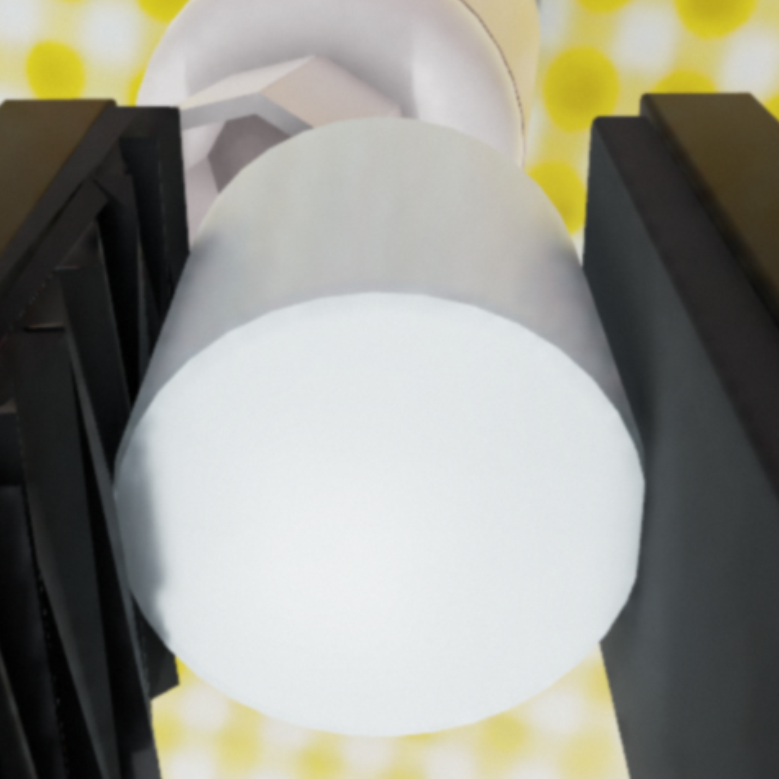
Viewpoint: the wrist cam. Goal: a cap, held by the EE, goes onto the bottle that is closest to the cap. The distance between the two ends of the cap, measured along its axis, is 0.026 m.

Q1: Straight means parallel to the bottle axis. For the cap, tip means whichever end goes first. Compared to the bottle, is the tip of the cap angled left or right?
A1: Left.
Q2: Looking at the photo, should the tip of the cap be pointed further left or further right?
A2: It should be pointed further right.
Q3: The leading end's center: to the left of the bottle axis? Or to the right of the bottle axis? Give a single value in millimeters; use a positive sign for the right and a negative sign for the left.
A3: +12
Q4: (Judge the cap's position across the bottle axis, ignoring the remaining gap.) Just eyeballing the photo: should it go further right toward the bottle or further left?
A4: It should go further left.
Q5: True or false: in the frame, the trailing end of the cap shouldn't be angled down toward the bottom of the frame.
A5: True
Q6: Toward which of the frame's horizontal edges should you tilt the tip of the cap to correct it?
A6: Toward the bottom edge
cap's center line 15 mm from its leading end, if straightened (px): [345, 394]
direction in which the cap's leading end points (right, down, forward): [-0.02, -0.48, 0.88]
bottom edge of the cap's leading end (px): [386, 480]
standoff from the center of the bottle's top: 10 mm
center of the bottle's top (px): [241, 238]
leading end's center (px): [384, 311]
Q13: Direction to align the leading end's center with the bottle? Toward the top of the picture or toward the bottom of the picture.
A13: up
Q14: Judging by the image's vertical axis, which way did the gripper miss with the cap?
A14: Down
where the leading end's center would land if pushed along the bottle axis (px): [403, 269]
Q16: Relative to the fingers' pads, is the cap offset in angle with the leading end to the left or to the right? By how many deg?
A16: 0°
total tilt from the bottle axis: 10°
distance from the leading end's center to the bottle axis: 12 mm
